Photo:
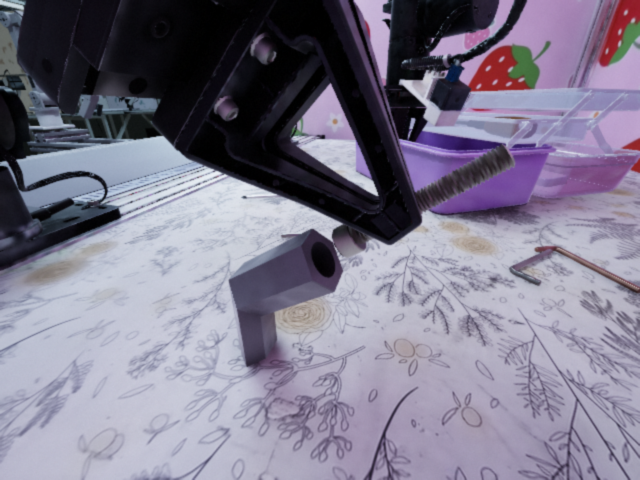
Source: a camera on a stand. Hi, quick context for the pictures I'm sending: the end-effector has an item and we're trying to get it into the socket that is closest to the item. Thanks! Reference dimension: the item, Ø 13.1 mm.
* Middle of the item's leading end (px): (340, 243)
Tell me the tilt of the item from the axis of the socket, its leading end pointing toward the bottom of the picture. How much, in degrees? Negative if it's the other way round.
4
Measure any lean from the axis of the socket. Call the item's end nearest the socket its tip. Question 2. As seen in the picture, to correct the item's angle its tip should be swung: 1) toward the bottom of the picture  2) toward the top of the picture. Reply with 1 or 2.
2
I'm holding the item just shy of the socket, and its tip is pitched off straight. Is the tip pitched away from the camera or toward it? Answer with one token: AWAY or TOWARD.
TOWARD
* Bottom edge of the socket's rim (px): (331, 276)
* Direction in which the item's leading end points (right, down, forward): [-0.77, 0.43, 0.47]
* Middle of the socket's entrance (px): (323, 259)
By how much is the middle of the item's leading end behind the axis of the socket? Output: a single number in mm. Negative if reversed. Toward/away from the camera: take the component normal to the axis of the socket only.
3.6
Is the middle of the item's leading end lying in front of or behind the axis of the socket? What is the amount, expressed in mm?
Behind, 3.6 mm
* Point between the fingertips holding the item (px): (404, 227)
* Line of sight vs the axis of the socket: 57°
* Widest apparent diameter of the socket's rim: 38 px
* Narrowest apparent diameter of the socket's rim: 21 px
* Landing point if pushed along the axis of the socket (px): (325, 250)
